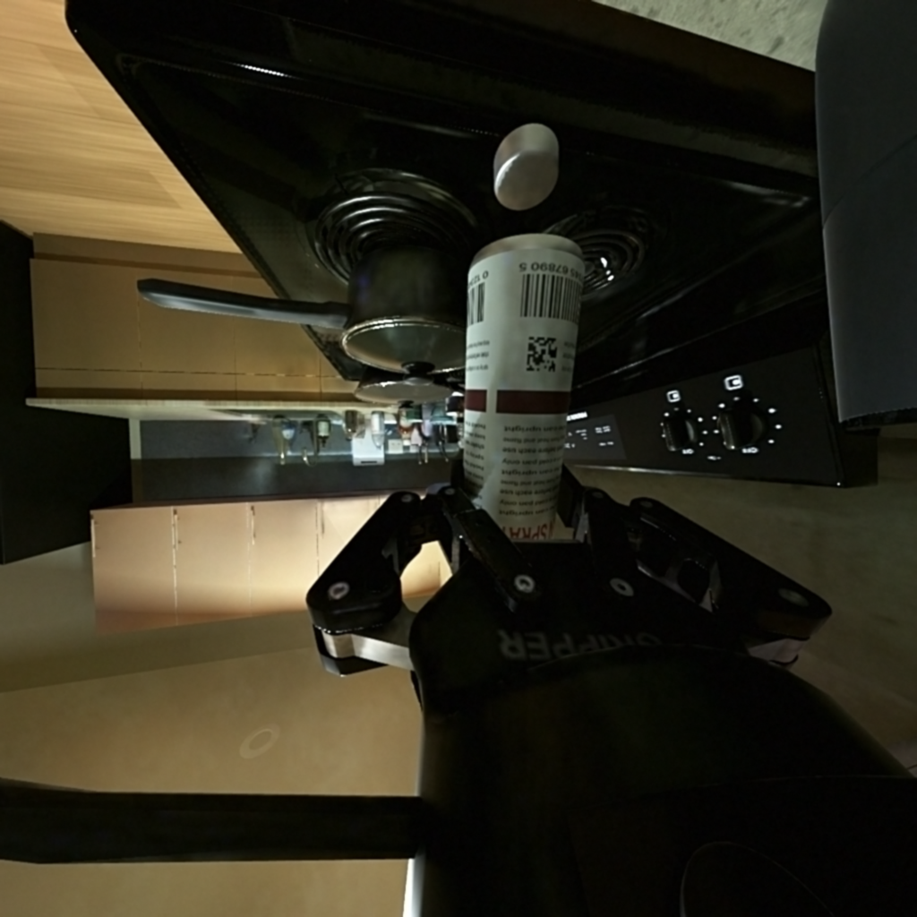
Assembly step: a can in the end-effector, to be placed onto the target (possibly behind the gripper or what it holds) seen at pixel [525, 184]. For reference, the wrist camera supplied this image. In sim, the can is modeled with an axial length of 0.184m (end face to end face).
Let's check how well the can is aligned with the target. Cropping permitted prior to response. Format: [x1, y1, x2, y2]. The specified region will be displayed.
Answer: [340, 80, 730, 470]
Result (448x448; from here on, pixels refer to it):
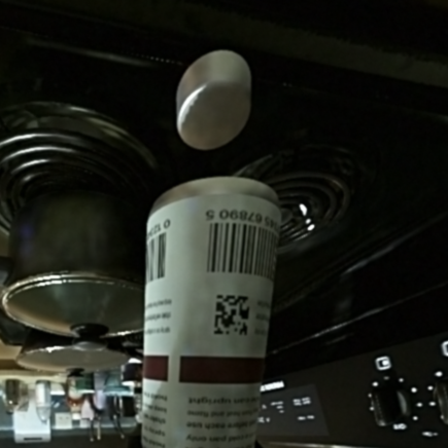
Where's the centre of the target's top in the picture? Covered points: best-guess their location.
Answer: x=213, y=119
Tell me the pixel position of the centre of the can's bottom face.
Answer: x=212, y=209
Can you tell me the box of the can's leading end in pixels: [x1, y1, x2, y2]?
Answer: [151, 175, 279, 232]
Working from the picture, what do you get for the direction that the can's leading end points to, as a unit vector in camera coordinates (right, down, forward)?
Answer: [0.02, -0.97, -0.24]
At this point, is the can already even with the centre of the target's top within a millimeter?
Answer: No
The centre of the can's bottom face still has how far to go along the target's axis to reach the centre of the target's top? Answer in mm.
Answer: 22.9 mm
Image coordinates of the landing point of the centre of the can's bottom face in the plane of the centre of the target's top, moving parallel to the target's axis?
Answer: x=211, y=152
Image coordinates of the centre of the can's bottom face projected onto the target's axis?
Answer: x=214, y=183
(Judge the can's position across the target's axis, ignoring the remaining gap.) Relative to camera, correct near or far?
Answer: Near
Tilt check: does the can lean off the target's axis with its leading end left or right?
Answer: Right
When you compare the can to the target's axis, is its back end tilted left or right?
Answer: Left
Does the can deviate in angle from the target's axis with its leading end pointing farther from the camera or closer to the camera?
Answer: Closer
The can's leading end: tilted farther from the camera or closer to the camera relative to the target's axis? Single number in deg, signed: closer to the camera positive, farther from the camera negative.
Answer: 12
